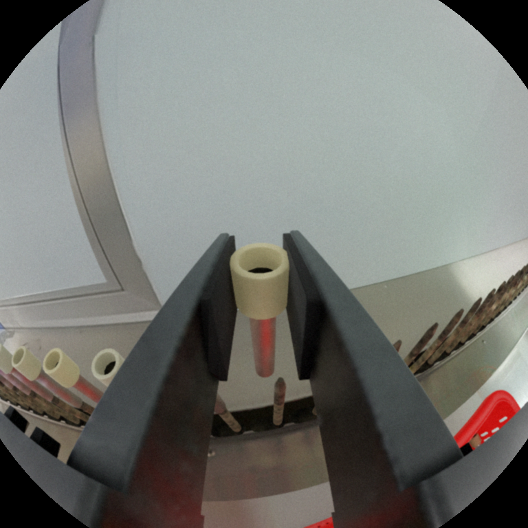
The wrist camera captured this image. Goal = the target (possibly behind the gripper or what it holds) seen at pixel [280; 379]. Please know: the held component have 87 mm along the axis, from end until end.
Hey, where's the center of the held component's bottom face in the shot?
(264, 369)
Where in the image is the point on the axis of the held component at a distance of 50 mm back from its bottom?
(262, 322)
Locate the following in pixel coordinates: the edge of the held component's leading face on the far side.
(265, 360)
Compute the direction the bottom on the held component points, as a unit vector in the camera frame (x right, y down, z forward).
[0.02, 0.80, 0.60]
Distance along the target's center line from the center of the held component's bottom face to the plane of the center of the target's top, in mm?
12.9 mm
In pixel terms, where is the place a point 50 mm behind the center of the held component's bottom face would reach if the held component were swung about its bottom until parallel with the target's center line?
(261, 322)
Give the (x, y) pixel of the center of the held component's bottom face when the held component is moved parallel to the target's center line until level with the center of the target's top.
(265, 376)
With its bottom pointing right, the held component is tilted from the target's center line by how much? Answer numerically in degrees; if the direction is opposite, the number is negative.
-1
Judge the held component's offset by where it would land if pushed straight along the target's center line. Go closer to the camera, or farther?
Closer.
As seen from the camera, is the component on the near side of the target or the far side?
far
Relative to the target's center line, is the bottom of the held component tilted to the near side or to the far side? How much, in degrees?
0°
